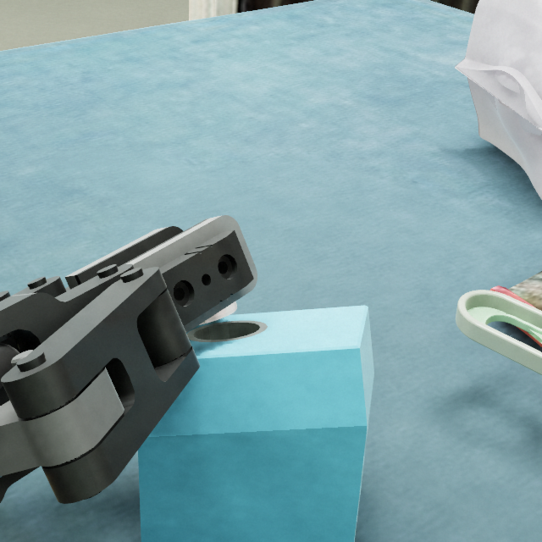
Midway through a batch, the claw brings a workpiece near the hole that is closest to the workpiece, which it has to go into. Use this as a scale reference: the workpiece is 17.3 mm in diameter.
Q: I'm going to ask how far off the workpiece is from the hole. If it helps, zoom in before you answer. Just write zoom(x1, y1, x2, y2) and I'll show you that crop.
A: zoom(130, 240, 280, 390)
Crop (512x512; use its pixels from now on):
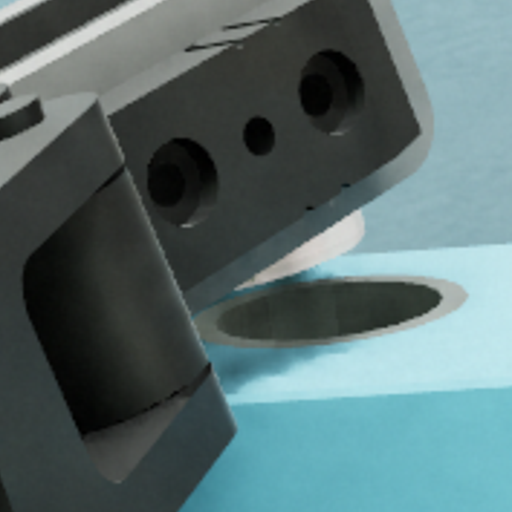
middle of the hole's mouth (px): (328, 309)
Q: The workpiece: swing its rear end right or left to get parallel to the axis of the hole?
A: right
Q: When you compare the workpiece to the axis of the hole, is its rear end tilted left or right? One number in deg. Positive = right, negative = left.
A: -9
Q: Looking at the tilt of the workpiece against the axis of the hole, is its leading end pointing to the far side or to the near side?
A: near side
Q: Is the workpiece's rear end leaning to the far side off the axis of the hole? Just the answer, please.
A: yes
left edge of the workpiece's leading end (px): (160, 296)
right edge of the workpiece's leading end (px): (368, 237)
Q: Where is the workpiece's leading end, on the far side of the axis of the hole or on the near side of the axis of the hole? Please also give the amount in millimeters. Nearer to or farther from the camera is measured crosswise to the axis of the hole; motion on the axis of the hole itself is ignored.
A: 6 mm to the far side
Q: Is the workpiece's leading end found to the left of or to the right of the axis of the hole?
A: left
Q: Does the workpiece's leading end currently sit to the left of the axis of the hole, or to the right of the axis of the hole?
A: left
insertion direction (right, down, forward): [0.11, 0.98, 0.18]
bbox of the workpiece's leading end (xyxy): [162, 234, 366, 301]
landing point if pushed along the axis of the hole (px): (268, 300)
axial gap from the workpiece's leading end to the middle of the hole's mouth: 3 mm
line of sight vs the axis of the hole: 76°
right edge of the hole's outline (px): (442, 295)
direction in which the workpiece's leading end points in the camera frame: [0.26, 0.96, 0.13]
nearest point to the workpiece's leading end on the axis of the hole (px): (324, 276)
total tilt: 10°
